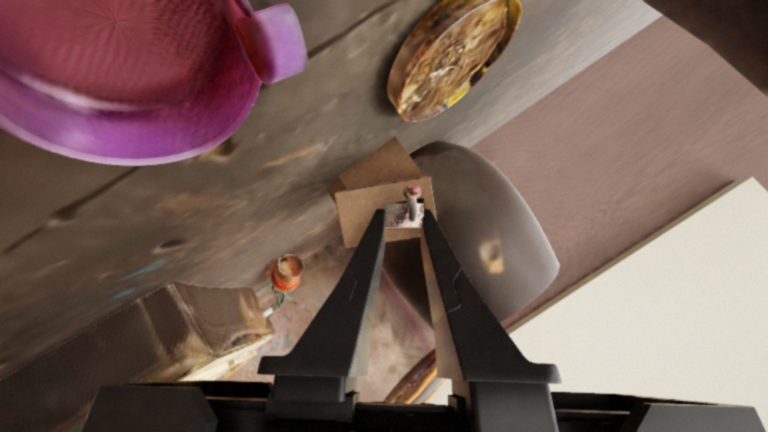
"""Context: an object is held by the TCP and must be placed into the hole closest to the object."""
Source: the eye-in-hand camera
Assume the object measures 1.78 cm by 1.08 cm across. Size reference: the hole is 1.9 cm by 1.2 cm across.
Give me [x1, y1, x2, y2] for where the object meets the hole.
[350, 170, 470, 290]
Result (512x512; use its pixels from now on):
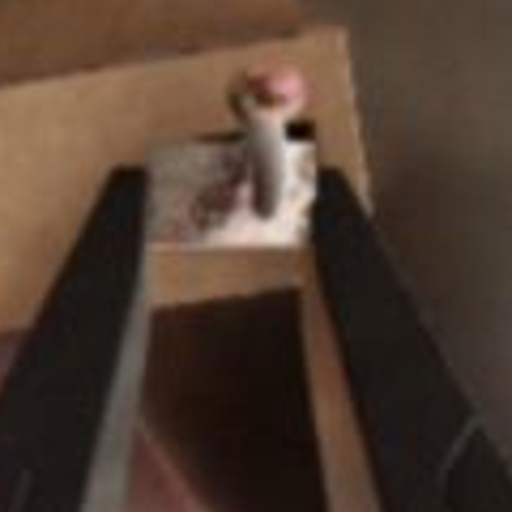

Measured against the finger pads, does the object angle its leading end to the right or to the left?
left

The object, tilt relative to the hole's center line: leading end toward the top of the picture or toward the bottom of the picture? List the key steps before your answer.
Leading end at (226, 199)
50 mm back along its center line: (265, 148)
If it were straight, that would be at (228, 297)
The difference has a component of 146.6 px toward the top of the picture
At about 13.34 px/mm, that's 146.6 / 13.34 = 11.0 mm
Its tail end leans asin(11.0 / 50) = 13° that way, so its leading end points toward the bottom of the picture
Answer: down

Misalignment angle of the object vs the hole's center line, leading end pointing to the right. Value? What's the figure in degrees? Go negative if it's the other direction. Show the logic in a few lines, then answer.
Leading end at (226, 199)
50 mm back along its center line: (265, 148)
If it were straight, that would be at (228, 297)
The difference has a component of 36.0 px to the right
At about 13.56 px/mm, that's 36.0 / 13.56 = 2.7 mm
Its tail end leans asin(2.7 / 50) = 3° that way, so its leading end points to the left
Answer: -3

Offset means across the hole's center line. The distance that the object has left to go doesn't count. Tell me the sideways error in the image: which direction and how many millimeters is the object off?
Left, 3.2 mm

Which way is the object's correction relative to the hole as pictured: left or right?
Right

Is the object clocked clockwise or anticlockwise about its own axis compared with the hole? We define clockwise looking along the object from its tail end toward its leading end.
clockwise
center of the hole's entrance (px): (250, 174)
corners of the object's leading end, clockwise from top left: (148, 151), (304, 153), (305, 248), (148, 246)
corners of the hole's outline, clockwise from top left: (173, 142), (314, 118), (328, 207), (188, 229)
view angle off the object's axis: 5 degrees
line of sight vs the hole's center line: 7 degrees
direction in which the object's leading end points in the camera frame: [0.01, 0.08, 1.00]

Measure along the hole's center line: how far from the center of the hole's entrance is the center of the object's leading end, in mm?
Hard to tell from nearly end-on: probably 11 to 28 mm. A side view would settle it.
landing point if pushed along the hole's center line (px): (226, 172)
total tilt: 13 degrees
